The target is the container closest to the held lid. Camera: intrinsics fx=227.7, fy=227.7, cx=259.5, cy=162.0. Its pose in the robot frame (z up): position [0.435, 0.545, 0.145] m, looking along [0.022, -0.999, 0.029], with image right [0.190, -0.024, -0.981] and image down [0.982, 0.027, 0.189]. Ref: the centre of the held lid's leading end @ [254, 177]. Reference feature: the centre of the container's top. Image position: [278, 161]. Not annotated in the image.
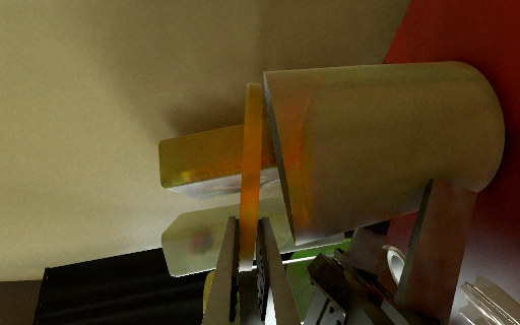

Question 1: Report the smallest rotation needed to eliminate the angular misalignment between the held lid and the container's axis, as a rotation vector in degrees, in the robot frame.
[6, 14, 0]
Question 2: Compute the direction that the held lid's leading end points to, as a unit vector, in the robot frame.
[0.24, -0.10, -0.96]
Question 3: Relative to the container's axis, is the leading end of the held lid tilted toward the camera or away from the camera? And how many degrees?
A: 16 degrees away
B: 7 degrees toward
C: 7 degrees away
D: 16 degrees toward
C
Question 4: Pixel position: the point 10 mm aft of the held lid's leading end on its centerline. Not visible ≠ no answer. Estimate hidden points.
[241, 177]
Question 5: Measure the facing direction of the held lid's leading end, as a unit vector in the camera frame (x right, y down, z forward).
[1.00, 0.05, 0.07]
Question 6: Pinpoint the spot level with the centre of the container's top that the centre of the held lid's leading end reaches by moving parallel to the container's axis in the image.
[280, 172]
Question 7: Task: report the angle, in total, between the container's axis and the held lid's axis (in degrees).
15 degrees
